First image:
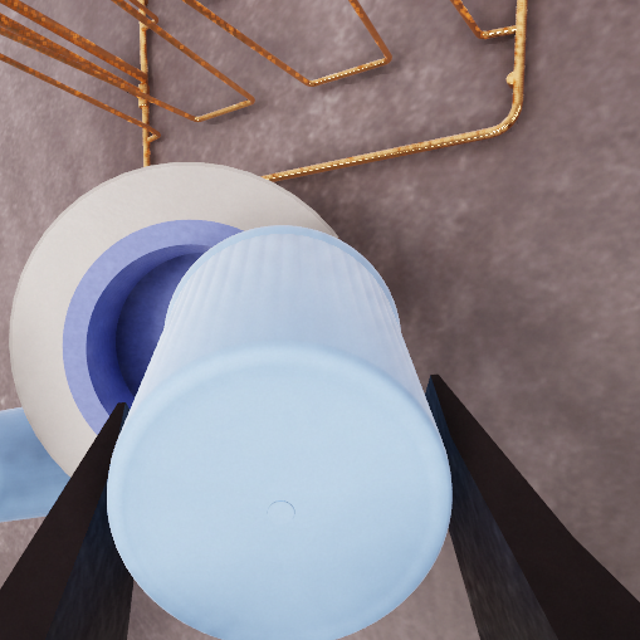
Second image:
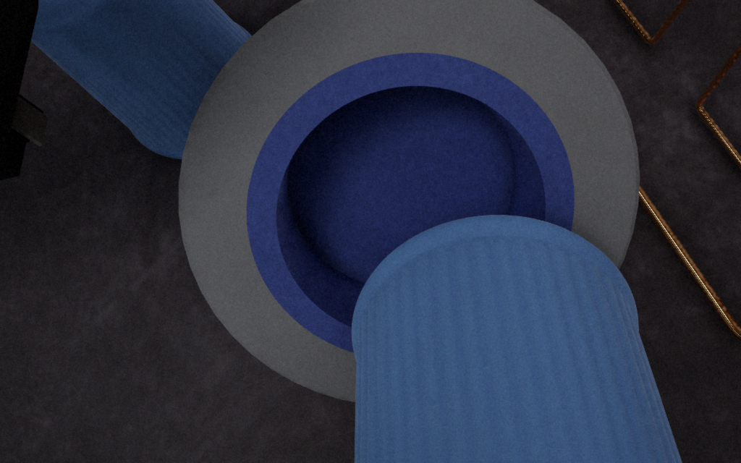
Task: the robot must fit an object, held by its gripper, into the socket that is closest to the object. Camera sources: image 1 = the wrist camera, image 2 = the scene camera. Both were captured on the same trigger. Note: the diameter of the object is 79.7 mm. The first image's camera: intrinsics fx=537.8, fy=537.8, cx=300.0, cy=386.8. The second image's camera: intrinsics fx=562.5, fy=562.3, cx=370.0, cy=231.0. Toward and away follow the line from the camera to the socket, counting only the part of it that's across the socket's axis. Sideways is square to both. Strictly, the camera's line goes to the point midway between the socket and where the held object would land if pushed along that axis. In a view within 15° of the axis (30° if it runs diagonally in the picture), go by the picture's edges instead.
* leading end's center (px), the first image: (283, 347)
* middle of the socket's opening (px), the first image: (194, 355)
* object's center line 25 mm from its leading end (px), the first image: (282, 368)
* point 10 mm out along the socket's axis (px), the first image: (190, 358)
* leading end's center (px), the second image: (489, 338)
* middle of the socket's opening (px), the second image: (411, 223)
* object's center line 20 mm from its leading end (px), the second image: (496, 386)
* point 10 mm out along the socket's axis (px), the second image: (415, 236)
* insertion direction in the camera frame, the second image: [-0.04, -0.38, 0.92]
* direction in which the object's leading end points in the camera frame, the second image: [0.10, -0.46, 0.88]
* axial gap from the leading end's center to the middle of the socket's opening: 22.2 mm
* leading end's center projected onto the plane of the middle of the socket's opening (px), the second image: (473, 299)
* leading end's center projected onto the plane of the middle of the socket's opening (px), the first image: (283, 342)
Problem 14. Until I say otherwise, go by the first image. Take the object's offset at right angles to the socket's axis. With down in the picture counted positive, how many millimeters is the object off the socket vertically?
-4.9 mm
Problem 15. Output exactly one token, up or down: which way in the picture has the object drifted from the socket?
up
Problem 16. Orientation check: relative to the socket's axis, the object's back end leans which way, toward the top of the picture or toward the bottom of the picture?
down
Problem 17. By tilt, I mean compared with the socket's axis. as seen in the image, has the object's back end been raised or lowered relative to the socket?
it's been lowered.
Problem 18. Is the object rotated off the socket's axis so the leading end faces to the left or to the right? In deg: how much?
0 degrees
